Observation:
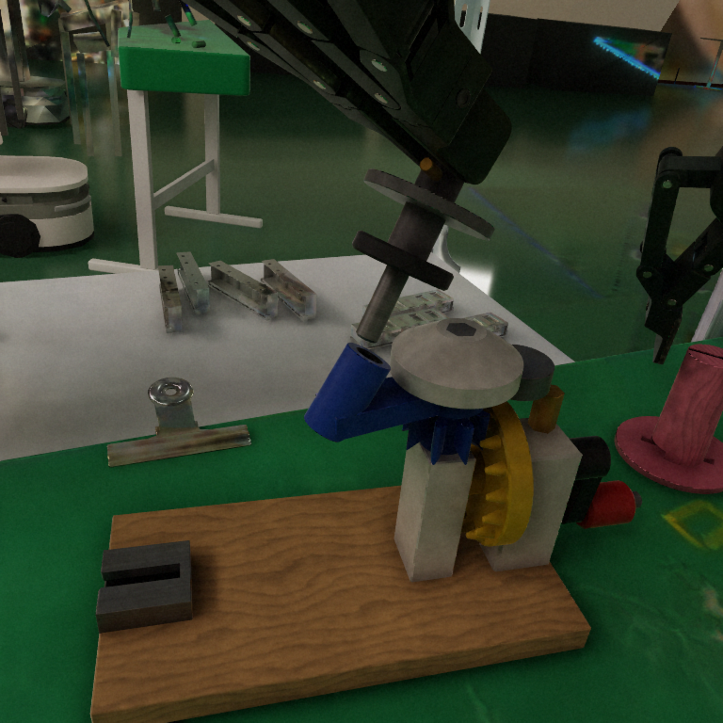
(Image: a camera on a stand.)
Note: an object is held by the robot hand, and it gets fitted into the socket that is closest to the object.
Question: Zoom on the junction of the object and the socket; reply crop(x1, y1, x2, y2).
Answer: crop(290, 260, 410, 380)
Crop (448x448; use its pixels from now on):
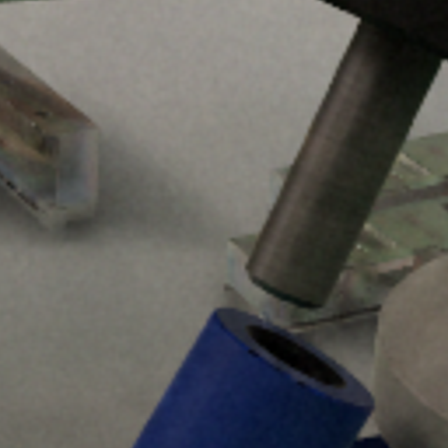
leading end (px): (281, 293)
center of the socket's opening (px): (295, 357)
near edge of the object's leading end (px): (277, 299)
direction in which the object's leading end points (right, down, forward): [-0.42, 0.89, 0.18]
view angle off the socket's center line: 77°
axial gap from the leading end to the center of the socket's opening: 5 mm
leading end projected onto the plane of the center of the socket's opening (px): (253, 342)
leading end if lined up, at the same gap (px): (323, 309)
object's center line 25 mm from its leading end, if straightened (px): (423, 45)
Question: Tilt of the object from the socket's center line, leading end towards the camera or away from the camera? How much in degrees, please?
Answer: towards, 3°
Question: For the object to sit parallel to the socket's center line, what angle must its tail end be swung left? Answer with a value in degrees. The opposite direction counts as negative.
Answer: -5
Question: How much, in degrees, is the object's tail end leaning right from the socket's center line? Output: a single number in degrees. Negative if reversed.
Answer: -5
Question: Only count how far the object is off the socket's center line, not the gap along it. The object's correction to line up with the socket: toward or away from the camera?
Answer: Away
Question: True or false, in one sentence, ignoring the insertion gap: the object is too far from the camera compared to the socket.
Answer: False, it is not too far from the camera.
